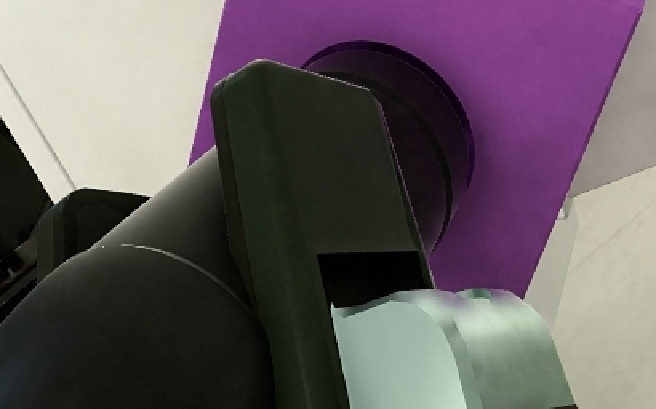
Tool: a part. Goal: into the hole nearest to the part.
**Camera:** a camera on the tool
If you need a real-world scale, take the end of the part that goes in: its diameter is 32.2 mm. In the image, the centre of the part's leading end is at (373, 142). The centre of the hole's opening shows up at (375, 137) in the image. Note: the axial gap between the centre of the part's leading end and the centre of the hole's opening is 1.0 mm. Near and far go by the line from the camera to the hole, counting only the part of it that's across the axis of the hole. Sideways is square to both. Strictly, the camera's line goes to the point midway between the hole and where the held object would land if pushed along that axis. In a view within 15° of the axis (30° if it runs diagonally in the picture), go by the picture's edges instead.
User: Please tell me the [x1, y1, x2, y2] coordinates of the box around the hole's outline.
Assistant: [284, 40, 474, 231]
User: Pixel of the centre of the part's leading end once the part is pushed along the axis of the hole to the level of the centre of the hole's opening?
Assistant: (376, 139)
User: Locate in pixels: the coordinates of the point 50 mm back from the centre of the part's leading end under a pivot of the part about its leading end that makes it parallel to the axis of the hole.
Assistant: (195, 374)
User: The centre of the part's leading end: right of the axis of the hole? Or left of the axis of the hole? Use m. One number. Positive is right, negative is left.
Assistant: 0.000
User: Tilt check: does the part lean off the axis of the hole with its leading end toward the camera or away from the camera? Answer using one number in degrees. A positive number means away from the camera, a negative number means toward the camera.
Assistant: 3
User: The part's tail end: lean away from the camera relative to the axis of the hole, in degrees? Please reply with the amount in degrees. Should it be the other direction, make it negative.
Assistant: -3
